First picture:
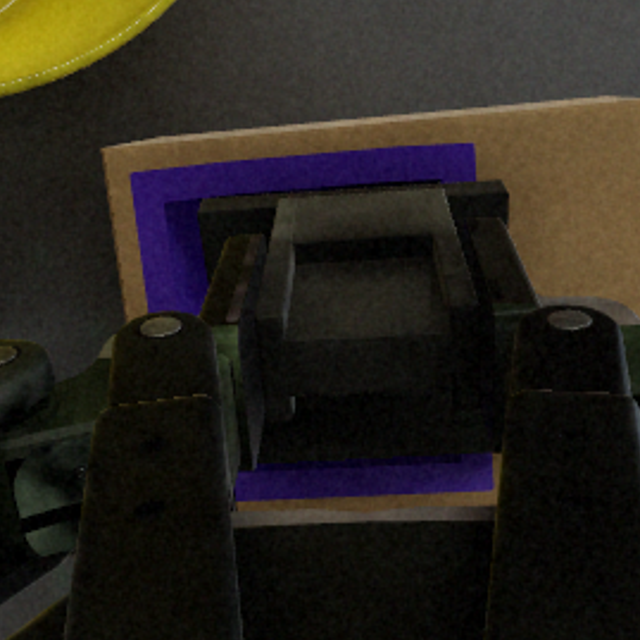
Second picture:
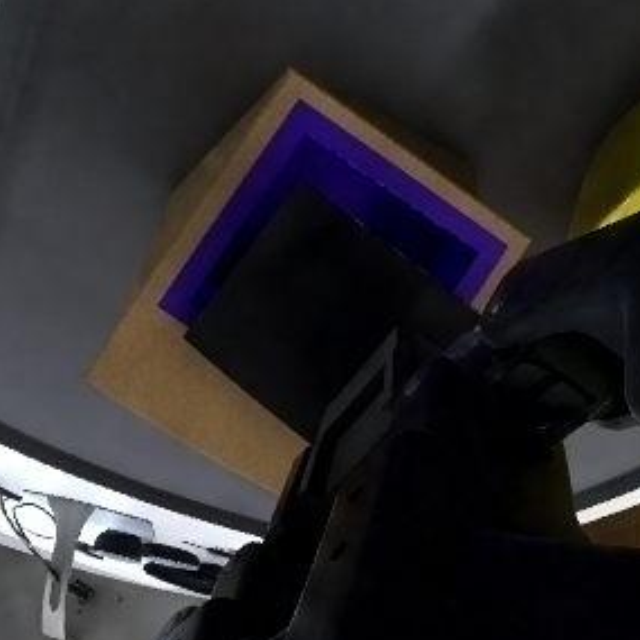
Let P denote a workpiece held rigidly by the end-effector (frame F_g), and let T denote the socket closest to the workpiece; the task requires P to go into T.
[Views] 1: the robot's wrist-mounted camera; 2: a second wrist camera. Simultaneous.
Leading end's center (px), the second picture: (327, 327)
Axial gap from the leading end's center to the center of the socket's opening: 10.8 mm
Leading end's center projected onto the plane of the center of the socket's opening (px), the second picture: (324, 315)
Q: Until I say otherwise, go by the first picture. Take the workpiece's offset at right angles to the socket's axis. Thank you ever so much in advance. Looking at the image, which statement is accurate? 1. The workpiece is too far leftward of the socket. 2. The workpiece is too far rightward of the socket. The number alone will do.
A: 2
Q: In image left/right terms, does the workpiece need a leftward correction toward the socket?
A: Yes
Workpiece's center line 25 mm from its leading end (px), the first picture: (362, 391)
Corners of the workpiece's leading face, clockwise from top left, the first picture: (202, 198), (502, 178), (500, 445), (237, 459)
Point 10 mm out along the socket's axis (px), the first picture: (309, 346)
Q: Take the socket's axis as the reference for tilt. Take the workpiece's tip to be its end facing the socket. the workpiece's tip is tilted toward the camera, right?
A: yes
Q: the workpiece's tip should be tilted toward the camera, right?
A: no
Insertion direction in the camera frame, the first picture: [0.10, -0.22, 0.97]
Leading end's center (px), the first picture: (360, 329)
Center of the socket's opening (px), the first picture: (315, 333)
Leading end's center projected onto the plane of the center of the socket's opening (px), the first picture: (363, 316)
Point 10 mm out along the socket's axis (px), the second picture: (340, 289)
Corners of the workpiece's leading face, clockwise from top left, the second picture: (302, 178), (479, 311), (350, 460), (184, 335)
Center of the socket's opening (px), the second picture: (337, 280)
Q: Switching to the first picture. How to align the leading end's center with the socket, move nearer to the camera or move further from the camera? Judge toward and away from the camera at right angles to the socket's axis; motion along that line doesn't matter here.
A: Further
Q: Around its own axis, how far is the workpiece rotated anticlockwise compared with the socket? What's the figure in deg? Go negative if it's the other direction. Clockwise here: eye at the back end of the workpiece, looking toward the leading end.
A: -2
